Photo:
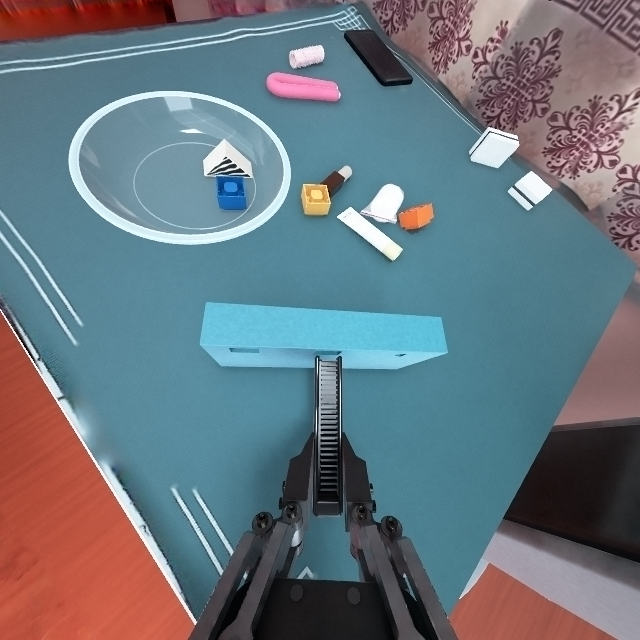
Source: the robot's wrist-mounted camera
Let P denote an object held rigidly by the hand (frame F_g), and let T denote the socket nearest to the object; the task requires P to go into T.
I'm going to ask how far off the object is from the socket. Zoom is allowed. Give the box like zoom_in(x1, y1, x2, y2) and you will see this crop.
zoom_in(260, 330, 390, 460)
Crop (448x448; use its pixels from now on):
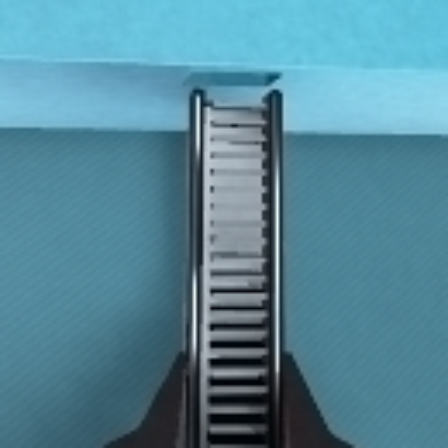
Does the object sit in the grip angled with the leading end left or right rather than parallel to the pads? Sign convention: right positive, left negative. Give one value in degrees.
0.0
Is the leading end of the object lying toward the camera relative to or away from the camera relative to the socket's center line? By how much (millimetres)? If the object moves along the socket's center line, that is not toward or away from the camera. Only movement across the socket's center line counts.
Hard to tell from this view: probably between 14 mm toward and 2 mm away. A closer look or another angle would help.
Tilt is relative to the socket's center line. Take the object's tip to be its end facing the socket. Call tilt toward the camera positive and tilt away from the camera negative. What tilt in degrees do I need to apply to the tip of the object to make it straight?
-5.6°
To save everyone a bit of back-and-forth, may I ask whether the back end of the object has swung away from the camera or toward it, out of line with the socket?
Away
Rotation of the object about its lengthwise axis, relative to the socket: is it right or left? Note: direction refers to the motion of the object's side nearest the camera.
Left
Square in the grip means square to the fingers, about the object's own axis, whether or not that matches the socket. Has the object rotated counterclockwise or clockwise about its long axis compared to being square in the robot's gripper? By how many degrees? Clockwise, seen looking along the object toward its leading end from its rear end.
Clockwise, 6.1°
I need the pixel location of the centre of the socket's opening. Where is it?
(231, 79)
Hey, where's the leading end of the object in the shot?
(234, 91)
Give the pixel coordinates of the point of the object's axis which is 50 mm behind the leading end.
(233, 326)
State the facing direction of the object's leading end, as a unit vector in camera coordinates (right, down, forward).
[0.01, -0.97, 0.25]
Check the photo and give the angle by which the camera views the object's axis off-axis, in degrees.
84.1°
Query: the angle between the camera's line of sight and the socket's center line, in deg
77.7°
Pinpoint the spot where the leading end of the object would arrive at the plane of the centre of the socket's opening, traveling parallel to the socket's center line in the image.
(234, 76)
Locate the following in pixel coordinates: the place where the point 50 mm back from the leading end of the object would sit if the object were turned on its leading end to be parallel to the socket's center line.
(241, 329)
